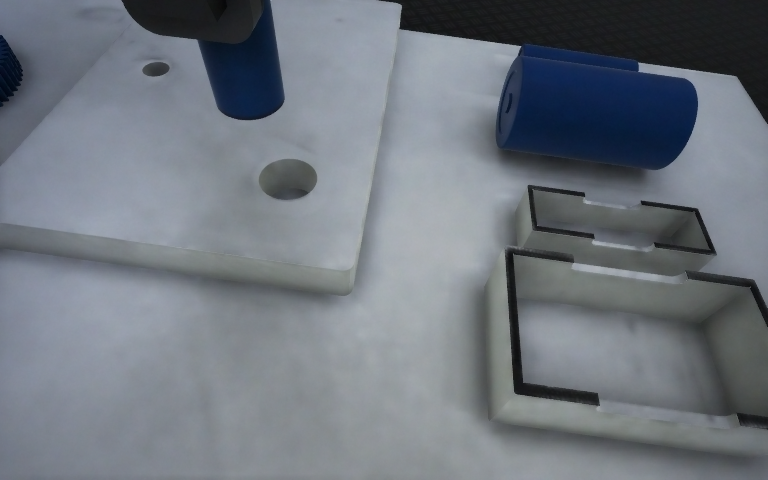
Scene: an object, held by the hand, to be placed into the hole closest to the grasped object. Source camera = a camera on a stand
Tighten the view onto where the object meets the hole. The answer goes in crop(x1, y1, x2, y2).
crop(80, 0, 420, 340)
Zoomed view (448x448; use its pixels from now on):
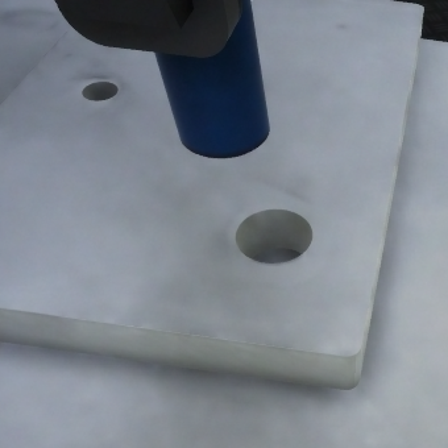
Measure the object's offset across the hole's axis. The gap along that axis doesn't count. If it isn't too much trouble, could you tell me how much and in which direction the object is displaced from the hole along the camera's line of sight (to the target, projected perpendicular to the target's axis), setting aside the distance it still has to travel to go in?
6.1 mm toward the camera
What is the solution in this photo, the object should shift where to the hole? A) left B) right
B
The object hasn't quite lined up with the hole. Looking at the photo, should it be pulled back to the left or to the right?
It should be pulled back to the right.
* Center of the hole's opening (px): (274, 234)
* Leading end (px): (225, 132)
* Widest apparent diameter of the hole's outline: 76 px
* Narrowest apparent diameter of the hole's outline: 53 px
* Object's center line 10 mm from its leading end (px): (214, 80)
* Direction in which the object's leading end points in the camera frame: [-0.05, 0.60, 0.80]
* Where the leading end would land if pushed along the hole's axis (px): (247, 257)
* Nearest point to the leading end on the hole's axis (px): (259, 109)
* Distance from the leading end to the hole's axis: 8.9 mm
